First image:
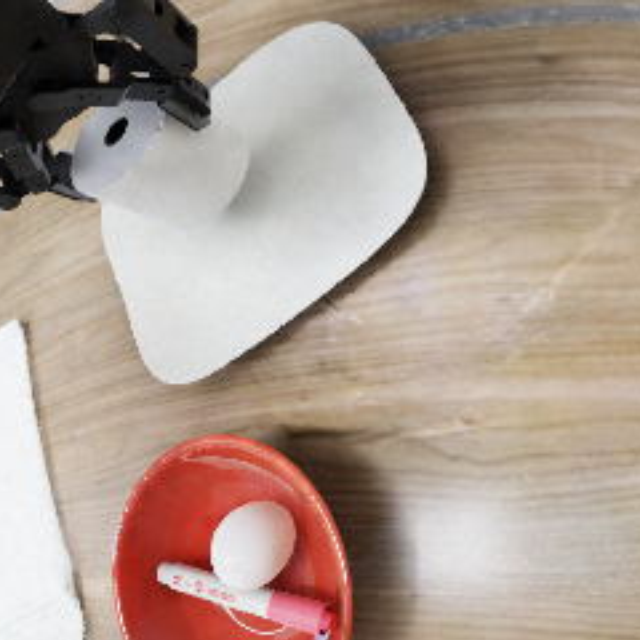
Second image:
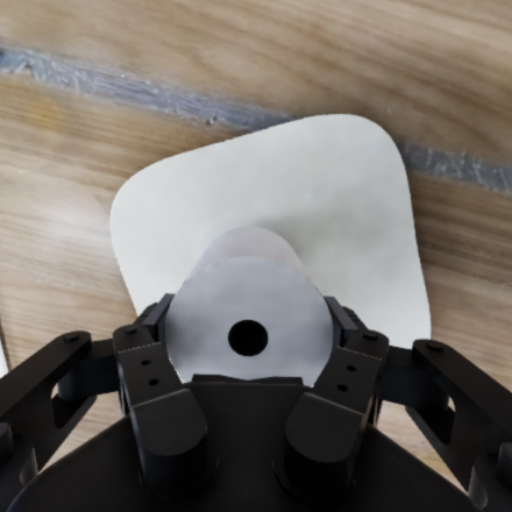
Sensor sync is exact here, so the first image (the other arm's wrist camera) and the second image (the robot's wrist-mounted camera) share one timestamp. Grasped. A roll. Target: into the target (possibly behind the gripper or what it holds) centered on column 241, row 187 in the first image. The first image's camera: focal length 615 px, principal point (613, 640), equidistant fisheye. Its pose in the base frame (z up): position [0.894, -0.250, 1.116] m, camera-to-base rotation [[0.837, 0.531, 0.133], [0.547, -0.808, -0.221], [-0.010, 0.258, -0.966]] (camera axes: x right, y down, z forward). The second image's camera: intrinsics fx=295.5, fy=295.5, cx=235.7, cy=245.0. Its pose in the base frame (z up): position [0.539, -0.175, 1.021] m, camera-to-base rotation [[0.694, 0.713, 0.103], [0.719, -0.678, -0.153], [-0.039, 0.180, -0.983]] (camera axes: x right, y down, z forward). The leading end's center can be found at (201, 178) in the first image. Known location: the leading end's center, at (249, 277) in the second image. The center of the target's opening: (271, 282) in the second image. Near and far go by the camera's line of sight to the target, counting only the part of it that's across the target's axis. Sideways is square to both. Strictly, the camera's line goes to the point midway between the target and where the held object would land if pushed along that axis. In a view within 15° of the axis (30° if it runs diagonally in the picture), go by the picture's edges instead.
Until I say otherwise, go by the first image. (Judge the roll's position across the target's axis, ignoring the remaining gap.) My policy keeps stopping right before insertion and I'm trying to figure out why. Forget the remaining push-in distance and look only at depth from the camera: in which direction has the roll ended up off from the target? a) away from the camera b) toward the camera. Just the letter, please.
a
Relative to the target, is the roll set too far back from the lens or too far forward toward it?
Too far back from the lens, 17.6 mm.
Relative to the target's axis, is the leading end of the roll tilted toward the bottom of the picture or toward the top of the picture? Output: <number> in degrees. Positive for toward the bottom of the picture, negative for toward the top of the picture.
-1.3
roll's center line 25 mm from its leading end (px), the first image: (177, 165)
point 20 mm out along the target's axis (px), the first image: (223, 176)
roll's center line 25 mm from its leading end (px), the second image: (248, 290)
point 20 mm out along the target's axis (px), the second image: (274, 291)
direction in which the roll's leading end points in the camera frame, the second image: [0.05, -0.21, 0.98]
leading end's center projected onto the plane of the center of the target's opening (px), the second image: (248, 270)
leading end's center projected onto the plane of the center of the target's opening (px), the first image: (218, 188)
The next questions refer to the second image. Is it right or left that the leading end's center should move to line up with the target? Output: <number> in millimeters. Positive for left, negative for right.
-15.4
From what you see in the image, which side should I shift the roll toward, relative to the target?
The right
